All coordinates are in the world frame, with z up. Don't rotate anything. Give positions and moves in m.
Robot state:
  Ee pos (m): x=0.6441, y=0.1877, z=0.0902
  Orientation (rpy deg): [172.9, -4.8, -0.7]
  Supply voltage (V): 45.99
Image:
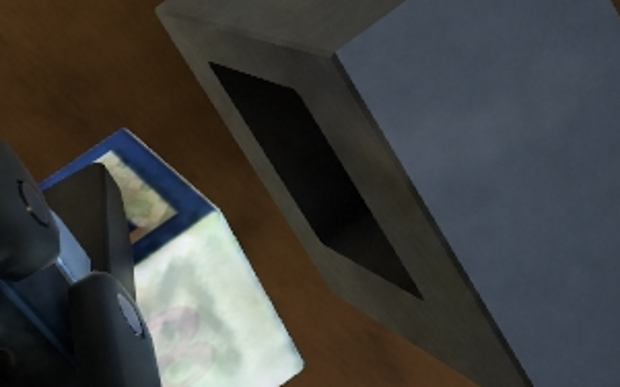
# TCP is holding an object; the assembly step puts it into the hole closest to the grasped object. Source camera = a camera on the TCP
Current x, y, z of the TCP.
x=0.6441, y=0.1877, z=0.0902
